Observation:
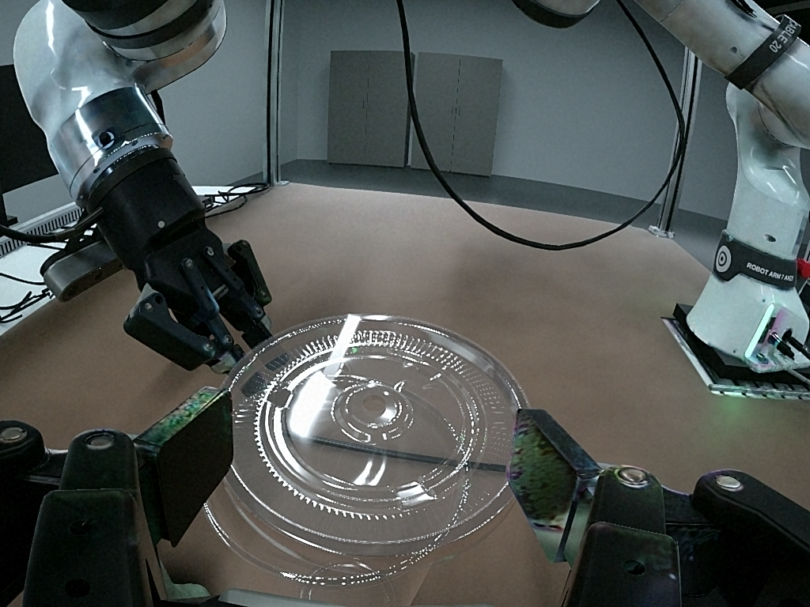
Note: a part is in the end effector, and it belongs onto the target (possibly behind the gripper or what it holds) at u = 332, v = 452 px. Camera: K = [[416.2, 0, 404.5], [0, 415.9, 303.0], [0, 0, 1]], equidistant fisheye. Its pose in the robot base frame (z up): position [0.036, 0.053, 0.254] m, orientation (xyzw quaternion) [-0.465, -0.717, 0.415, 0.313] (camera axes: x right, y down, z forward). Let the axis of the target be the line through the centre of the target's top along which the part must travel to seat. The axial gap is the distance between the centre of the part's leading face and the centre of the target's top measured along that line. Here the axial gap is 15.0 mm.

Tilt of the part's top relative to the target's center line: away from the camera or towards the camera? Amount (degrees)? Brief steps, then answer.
Lower end at (373, 427)
10 mm back along its center line: (374, 406)
If it were straight, that would be at (373, 404)
The difference has a component of 1.6 px towards the camera
At about 2.15 px/mm, that's 1.6 / 2.15 = 0.7 mm
Its top leans asin(0.7 / 10) = 4° that way, so its lower end points away from the camera
Final answer: Towards, 4°

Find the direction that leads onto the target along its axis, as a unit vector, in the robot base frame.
[0.00, 0.00, -1.00]

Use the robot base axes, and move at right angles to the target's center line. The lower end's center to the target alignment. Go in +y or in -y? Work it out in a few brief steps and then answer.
Move right ≈ -14.0 mm, along [-0.48, 0.88, 0.00]
Move away from the camera ≈ 2.8 mm, along [-0.88, -0.48, 0.00]
y: -14.0 × 0.88 + 2.8 × -0.48 = -13.7 mm
Final answer: -y

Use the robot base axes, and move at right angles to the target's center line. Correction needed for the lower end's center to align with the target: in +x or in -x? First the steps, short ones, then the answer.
Move right ≈ -14.0 mm, along [-0.48, 0.88, 0.00]
Move away from the camera ≈ 2.8 mm, along [-0.88, -0.48, 0.00]
x: -14.0 × -0.48 + 2.8 × -0.88 = 4.3 mm
Final answer: +x

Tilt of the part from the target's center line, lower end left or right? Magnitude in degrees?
0°

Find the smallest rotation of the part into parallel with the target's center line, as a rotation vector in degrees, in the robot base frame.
[2, -3, 0]

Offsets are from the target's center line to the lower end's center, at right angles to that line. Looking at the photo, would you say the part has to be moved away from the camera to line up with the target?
Yes

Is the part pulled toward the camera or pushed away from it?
pulled

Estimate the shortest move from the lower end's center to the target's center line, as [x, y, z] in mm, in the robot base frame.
[4.2, -13.7, 0.0]

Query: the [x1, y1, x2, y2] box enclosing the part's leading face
[217, 335, 527, 574]

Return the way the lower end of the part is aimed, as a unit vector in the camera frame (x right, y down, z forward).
[-0.08, 0.85, 0.52]

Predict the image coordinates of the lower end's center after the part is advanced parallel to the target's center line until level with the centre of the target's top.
(372, 457)
